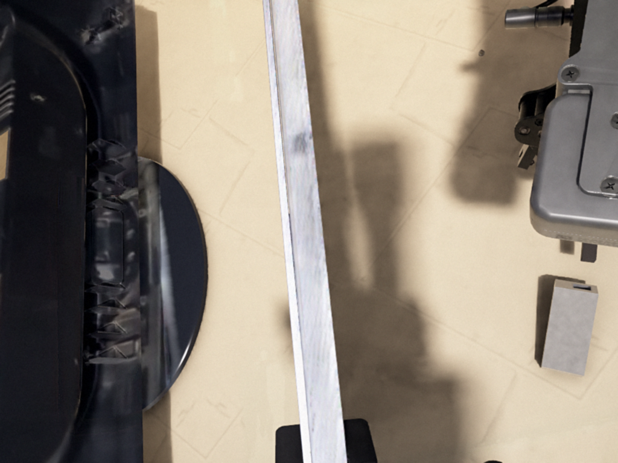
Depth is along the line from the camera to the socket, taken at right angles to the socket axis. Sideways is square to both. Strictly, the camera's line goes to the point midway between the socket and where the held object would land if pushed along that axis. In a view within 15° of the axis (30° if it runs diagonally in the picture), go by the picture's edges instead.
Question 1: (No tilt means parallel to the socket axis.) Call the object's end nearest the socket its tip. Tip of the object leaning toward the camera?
Yes

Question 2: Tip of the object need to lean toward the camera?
No

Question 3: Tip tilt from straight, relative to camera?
22° toward the camera.

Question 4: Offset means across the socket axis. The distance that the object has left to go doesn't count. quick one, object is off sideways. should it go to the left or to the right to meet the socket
to the left

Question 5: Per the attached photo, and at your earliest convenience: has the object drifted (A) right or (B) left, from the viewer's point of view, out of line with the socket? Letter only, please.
A

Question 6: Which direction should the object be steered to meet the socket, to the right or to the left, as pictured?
It should be steered to the left.
